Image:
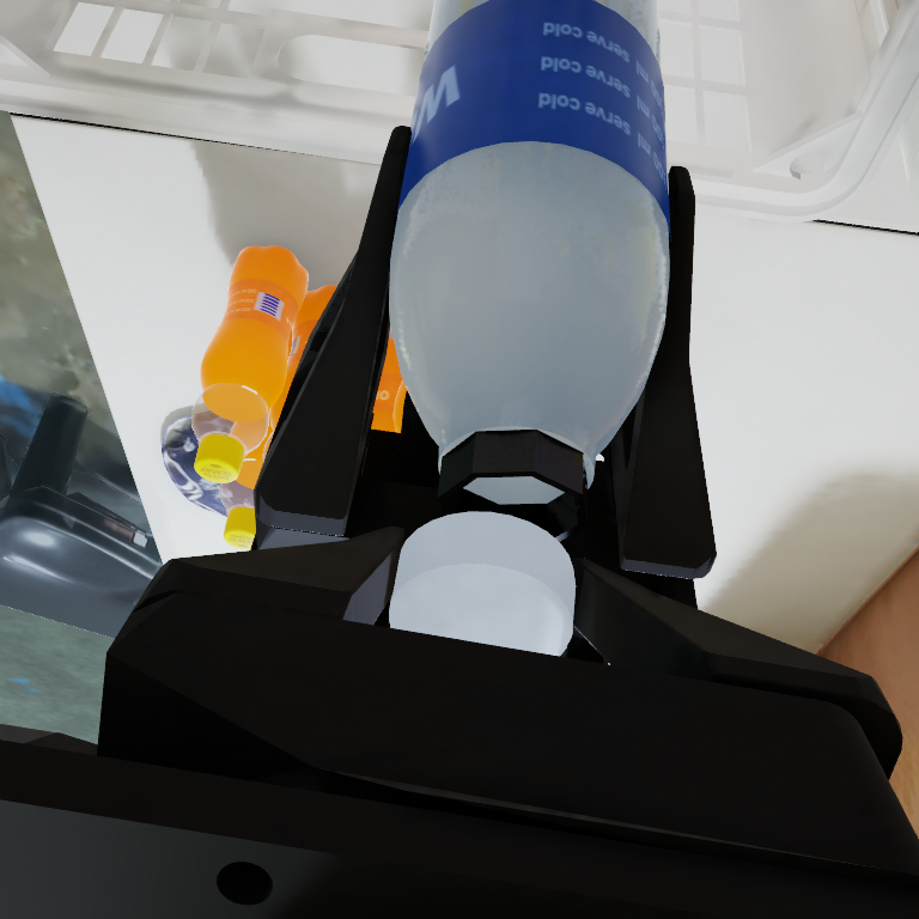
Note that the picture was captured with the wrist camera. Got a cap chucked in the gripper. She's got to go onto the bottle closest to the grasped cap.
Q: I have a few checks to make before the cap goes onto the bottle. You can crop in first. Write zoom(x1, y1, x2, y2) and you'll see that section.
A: zoom(290, 370, 630, 710)
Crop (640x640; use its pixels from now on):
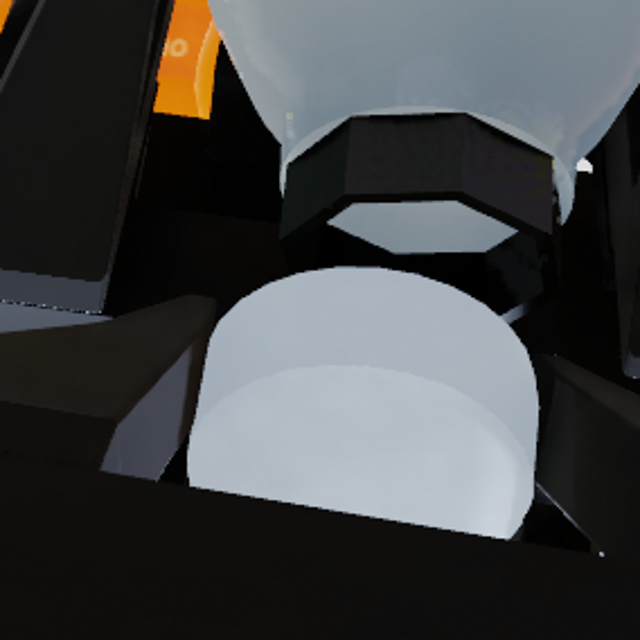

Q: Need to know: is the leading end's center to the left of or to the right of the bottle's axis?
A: Left

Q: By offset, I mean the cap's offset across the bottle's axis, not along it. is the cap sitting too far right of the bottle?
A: no

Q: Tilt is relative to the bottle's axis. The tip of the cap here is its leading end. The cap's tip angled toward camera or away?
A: away

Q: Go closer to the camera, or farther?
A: Closer.

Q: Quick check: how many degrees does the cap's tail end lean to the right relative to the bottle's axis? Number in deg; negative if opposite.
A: 0.0

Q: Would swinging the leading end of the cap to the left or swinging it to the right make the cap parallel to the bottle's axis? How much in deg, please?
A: 0.0 degrees

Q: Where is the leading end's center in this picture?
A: [368, 382]

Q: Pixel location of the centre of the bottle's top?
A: [419, 269]

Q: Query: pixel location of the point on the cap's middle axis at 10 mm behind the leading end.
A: [359, 472]

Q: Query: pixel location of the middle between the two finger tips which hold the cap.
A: [362, 391]

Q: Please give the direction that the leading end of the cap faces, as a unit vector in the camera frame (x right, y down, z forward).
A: [0.09, -0.68, 0.73]

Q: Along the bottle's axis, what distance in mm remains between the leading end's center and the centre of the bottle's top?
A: 6 mm

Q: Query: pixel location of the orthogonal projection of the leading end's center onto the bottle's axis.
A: [414, 331]

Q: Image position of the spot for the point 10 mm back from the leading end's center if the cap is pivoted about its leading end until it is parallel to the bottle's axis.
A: [358, 485]

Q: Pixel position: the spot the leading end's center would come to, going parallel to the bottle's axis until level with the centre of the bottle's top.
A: [374, 322]
